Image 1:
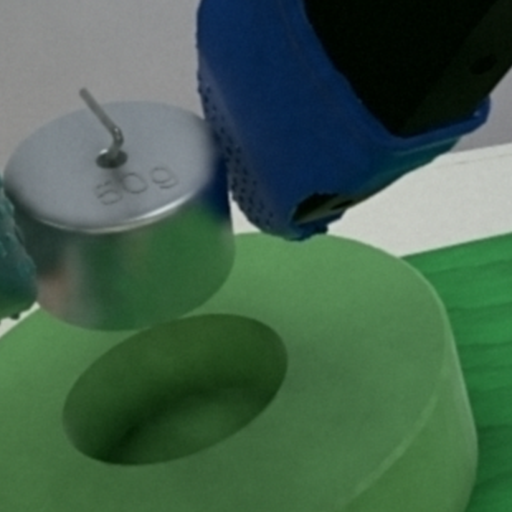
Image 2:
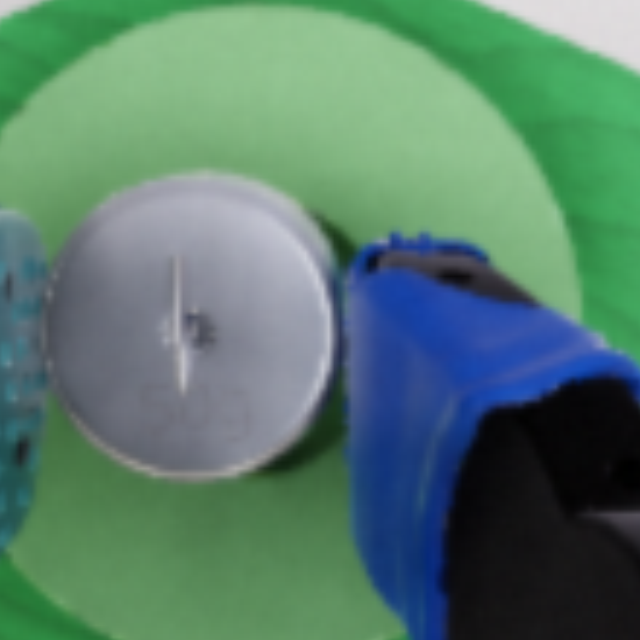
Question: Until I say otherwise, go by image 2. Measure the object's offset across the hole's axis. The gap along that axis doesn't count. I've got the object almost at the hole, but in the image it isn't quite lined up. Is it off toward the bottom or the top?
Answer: top

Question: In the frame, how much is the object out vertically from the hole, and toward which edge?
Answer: 1.4 mm, toward the top edge

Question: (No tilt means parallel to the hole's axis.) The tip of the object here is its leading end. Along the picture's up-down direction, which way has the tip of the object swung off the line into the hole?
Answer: Upward

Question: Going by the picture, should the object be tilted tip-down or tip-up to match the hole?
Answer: tip-down

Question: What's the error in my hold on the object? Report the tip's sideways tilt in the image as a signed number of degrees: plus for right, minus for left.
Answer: -7°

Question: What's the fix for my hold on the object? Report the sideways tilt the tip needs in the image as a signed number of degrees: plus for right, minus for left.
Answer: 7°

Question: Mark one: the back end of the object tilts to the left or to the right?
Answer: right

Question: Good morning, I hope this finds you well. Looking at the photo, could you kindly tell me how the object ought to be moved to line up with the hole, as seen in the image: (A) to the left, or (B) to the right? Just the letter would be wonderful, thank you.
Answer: A

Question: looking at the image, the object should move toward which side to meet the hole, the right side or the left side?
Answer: the left side
